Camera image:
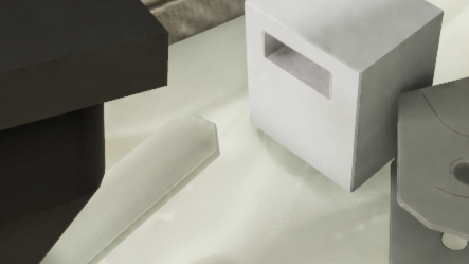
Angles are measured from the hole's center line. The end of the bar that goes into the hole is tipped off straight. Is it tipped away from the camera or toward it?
toward
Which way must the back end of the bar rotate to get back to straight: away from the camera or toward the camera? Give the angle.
Toward the camera, 7°
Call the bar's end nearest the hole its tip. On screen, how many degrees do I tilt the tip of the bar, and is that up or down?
5°, down
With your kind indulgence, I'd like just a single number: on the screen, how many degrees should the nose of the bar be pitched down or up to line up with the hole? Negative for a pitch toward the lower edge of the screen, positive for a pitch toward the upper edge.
-5°
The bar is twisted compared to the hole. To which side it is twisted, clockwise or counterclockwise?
Counterclockwise
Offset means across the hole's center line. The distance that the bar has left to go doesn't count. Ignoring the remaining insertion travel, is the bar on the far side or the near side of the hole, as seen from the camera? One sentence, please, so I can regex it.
It is on the near side.
